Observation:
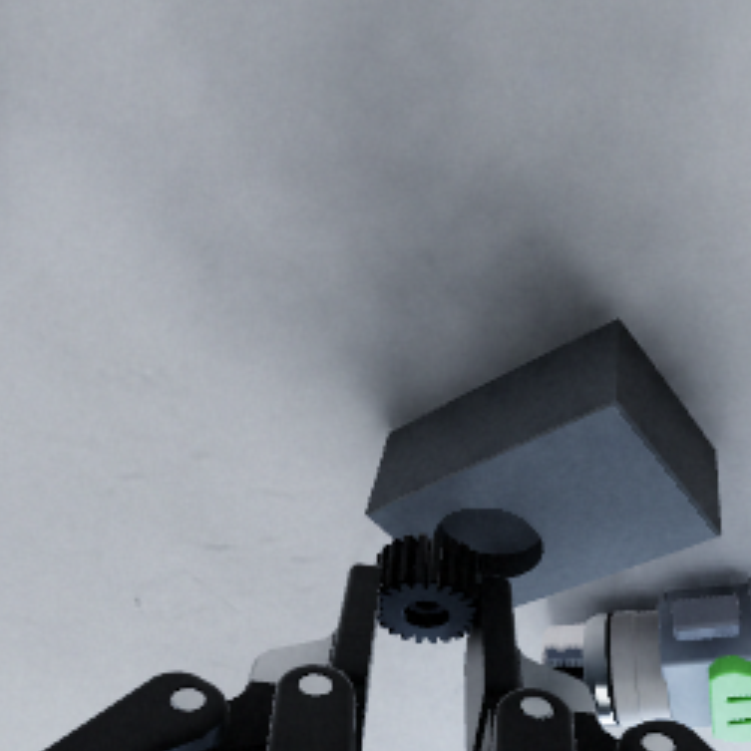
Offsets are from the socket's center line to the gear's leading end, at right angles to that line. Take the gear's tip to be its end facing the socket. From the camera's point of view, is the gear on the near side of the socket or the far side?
The near side.
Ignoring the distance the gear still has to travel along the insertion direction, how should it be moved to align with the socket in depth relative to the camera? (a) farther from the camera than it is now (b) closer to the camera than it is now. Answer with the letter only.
a
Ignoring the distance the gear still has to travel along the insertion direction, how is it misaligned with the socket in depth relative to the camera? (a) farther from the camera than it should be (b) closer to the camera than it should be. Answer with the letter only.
b
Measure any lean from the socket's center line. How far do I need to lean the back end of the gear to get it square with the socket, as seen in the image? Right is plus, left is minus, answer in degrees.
-6°
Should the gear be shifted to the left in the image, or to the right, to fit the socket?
It should be shifted to the right.
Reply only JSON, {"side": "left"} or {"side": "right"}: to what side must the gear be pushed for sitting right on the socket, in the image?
{"side": "right"}
